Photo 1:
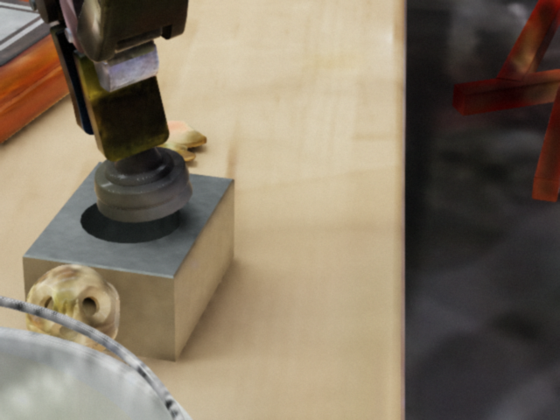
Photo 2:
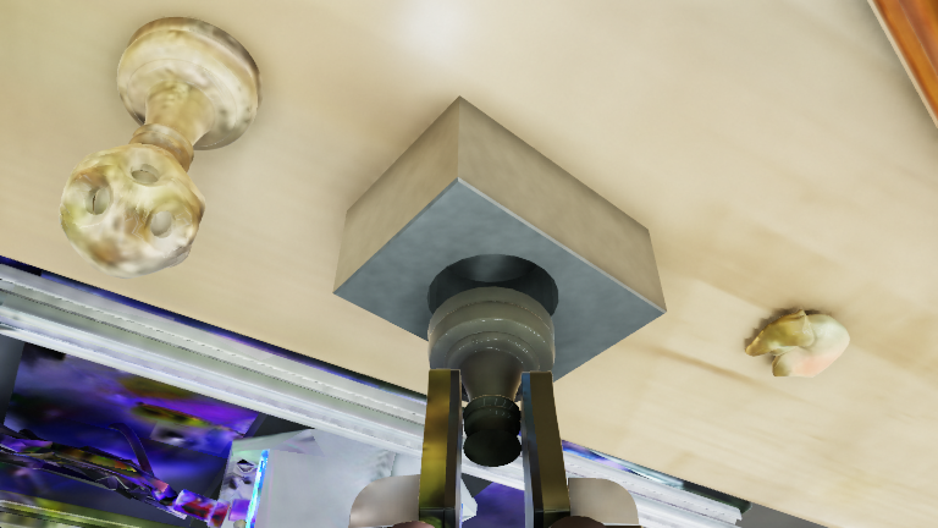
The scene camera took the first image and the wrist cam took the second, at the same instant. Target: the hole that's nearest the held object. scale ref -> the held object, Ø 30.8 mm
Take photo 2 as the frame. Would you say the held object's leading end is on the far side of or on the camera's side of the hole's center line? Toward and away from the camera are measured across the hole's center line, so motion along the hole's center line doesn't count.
Far side
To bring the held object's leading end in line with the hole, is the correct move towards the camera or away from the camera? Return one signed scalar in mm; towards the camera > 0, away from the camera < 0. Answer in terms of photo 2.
5
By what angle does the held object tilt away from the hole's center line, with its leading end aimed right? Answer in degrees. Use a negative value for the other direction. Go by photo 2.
0
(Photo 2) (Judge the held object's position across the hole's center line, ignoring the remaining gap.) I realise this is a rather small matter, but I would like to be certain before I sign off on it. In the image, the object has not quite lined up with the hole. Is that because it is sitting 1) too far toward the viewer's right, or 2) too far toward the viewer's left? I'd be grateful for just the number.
2
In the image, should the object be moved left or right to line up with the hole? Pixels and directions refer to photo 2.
Right
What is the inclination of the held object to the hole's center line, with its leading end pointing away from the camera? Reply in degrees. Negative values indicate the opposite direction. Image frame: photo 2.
9
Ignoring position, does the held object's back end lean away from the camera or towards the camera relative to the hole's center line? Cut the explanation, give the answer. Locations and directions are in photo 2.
Towards
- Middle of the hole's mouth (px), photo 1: [131, 218]
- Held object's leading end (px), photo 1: [144, 196]
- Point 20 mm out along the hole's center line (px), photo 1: [129, 162]
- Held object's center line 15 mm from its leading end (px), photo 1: [137, 155]
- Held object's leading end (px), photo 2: [490, 335]
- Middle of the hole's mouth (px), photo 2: [492, 299]
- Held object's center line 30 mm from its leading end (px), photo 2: [492, 431]
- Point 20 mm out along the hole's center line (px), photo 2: [494, 366]
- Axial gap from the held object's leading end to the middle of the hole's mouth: 7 mm
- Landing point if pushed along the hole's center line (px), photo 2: [490, 311]
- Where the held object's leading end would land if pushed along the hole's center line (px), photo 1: [145, 216]
